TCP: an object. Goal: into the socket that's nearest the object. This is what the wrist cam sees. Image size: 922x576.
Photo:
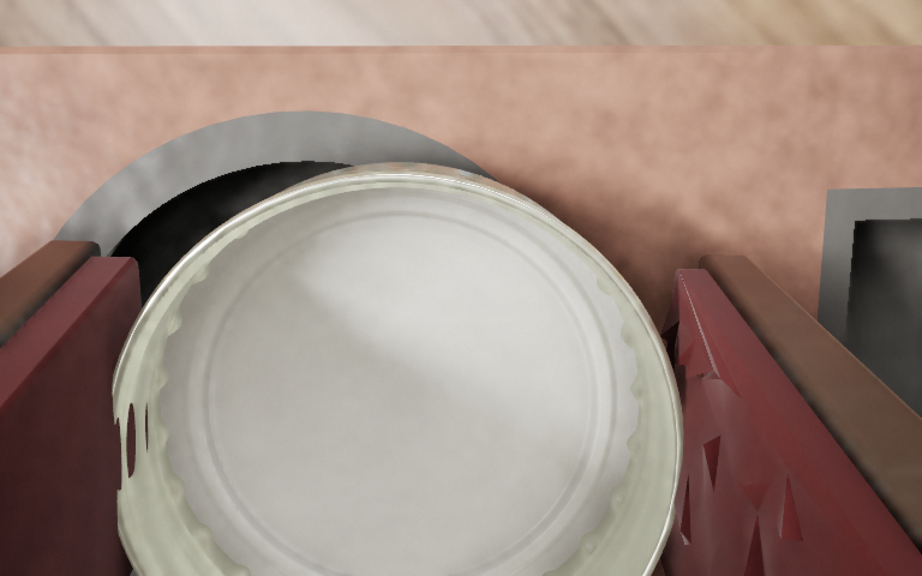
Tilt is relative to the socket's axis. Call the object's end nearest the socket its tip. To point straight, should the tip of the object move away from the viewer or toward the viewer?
toward
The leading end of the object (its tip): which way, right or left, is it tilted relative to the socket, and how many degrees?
Right, 6°
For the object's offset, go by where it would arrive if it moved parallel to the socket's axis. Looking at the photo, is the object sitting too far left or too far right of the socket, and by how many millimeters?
Too far right, 7 mm
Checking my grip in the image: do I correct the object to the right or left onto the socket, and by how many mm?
Left, 7 mm
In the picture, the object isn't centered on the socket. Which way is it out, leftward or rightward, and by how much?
Rightward, 7 mm
